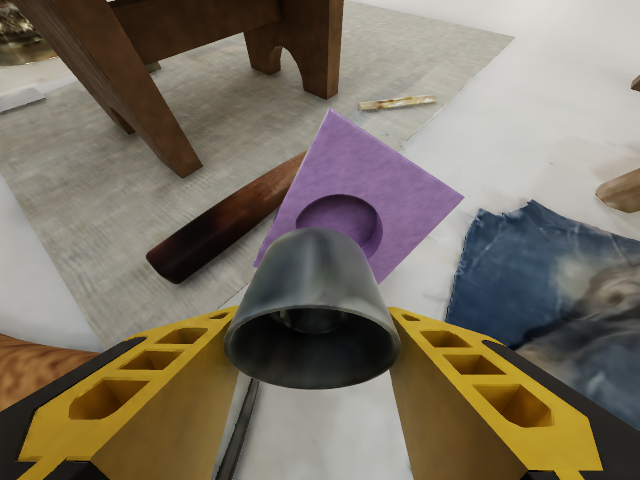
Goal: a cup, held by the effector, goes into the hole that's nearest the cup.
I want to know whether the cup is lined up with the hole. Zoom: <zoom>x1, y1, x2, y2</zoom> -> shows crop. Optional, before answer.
<zoom>210, 110, 510, 410</zoom>
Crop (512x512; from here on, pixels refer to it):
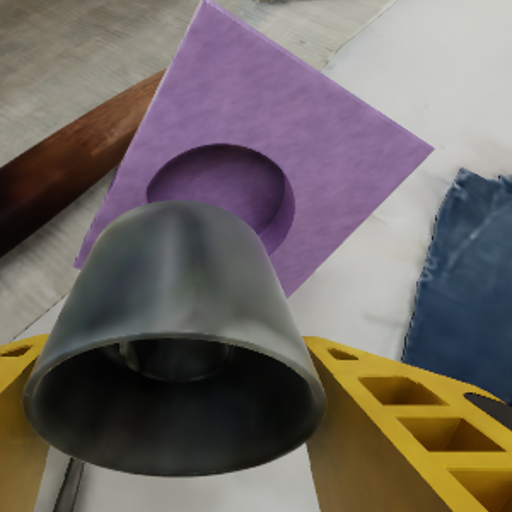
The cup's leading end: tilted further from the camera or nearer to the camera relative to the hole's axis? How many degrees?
Nearer, 4°
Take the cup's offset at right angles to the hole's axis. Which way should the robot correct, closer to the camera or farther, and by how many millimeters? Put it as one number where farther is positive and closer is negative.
+3.9 mm
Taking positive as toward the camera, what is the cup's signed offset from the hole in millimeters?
+3.9 mm
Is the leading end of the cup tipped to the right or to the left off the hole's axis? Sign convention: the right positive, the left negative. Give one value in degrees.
0
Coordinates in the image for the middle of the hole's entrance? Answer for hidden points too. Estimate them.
(217, 216)
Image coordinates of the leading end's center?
(179, 269)
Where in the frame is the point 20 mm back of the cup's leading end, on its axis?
(177, 325)
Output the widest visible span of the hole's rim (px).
154 px
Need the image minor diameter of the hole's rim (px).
129 px
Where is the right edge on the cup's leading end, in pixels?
(265, 265)
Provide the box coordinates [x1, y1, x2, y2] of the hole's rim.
[141, 143, 294, 273]
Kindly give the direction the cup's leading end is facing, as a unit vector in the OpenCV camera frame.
[0.00, -0.60, 0.80]
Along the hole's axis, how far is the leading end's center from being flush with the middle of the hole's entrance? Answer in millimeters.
34.3 mm
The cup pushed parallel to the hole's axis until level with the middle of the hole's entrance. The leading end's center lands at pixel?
(181, 209)
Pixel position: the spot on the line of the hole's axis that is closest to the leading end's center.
(225, 277)
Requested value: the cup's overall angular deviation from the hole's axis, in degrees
4°
